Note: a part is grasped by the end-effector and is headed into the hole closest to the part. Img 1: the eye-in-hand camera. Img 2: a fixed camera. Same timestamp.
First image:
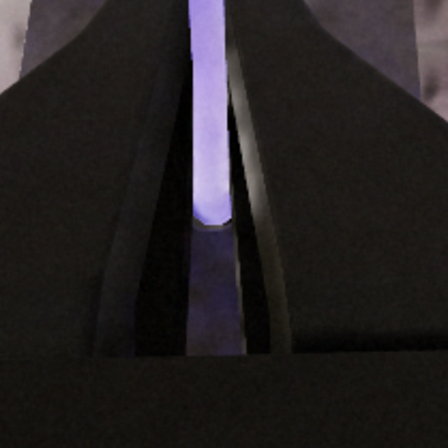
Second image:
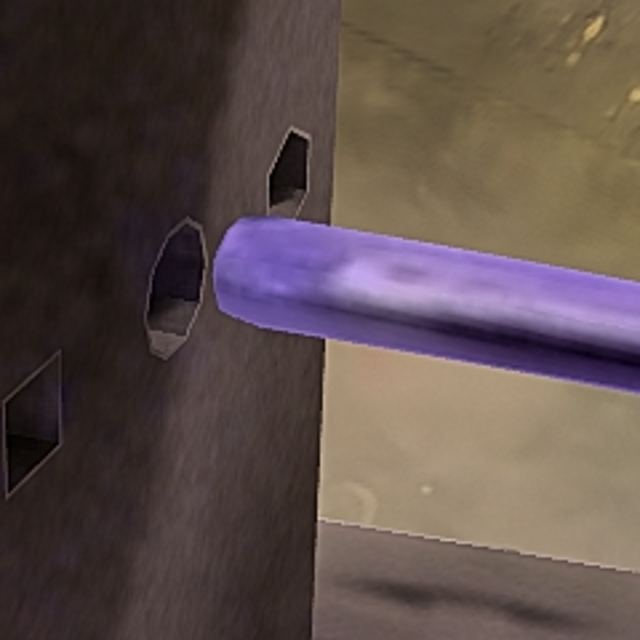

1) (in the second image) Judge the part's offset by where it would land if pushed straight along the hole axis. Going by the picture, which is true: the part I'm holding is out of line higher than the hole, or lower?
higher
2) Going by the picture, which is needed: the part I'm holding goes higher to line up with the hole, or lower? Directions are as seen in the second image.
lower
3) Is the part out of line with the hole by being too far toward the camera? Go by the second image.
Yes
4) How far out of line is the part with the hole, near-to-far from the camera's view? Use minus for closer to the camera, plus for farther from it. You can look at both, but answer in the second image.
-1.7 mm
